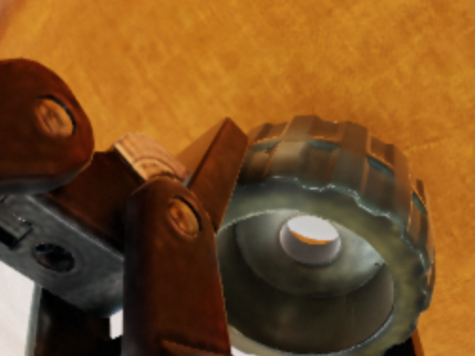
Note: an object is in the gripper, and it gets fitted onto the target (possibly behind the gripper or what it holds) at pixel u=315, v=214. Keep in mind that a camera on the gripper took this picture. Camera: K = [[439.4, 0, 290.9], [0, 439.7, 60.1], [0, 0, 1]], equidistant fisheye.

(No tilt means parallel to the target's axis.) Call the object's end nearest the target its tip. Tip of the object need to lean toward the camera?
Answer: Yes
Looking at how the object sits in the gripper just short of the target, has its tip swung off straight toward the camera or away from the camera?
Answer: Its tip has swung 3° away from the camera.
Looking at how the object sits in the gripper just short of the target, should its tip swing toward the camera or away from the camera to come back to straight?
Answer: Its tip should swing 3° toward the camera.
